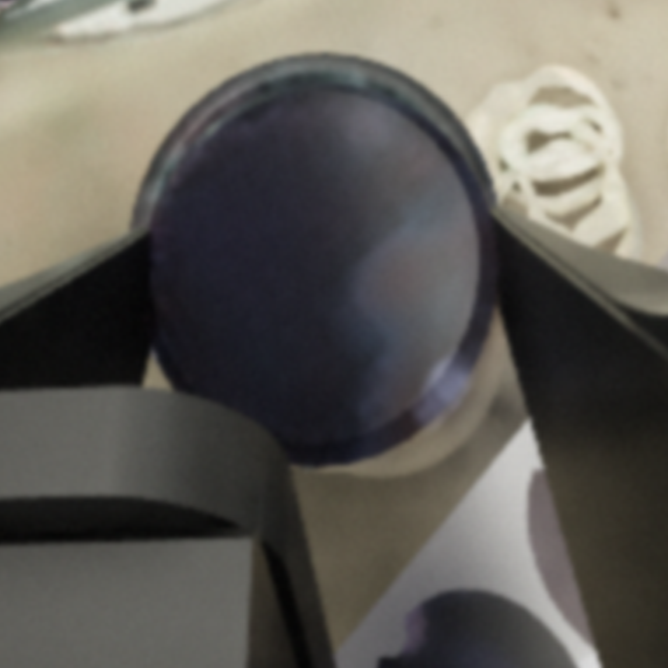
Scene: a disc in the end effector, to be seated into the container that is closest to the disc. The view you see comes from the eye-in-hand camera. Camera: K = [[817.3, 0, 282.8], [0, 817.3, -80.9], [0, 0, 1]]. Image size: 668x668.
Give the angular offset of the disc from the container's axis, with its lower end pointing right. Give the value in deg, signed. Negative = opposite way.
0

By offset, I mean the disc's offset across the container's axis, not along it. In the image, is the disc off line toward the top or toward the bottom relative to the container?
Toward the bottom

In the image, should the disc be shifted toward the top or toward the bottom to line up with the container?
Toward the top

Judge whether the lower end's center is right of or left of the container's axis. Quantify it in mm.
right, 4.9 mm

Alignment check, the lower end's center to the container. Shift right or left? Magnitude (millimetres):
left, 4.9 mm

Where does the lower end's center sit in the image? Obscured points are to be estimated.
(324, 266)

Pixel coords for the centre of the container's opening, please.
(305, 221)

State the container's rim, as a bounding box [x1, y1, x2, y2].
[148, 71, 473, 411]

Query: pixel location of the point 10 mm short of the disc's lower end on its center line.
(312, 252)

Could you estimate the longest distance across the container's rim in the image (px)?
343 px

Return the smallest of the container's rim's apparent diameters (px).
318 px

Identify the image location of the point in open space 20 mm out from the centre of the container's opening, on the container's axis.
(281, 186)

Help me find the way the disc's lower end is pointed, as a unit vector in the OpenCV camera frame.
[0.23, 0.57, 0.79]

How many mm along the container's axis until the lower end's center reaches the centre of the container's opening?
8.6 mm

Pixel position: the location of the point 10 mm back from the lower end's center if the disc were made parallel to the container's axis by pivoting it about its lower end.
(313, 251)

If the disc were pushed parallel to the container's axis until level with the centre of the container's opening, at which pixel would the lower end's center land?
(333, 279)
